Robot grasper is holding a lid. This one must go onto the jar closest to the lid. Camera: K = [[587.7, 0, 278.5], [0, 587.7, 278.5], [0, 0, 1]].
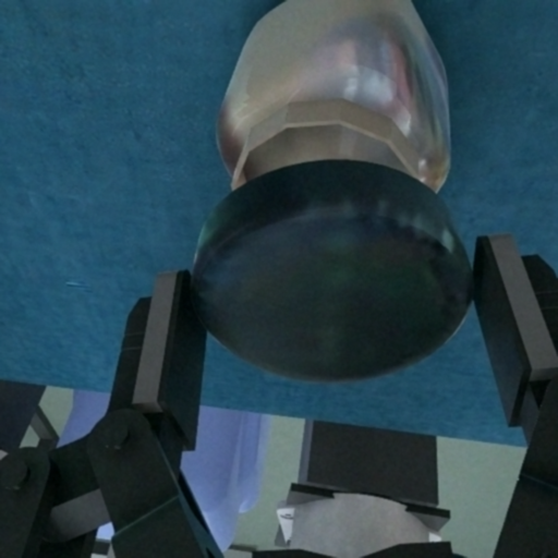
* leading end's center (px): x=329, y=268
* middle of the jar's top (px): x=324, y=200
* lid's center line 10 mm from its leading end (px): x=331, y=299
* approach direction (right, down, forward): [0.14, -0.75, 0.64]
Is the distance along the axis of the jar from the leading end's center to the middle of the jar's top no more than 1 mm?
no
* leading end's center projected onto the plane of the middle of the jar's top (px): x=341, y=156
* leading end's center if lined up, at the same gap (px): x=309, y=310
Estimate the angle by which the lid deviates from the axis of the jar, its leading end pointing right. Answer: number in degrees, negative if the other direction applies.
-7
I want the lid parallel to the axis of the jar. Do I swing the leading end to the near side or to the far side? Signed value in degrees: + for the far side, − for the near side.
-2
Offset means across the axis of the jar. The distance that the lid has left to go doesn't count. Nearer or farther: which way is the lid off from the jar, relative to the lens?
Nearer
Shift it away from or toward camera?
Away
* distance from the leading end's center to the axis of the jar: 18.3 mm
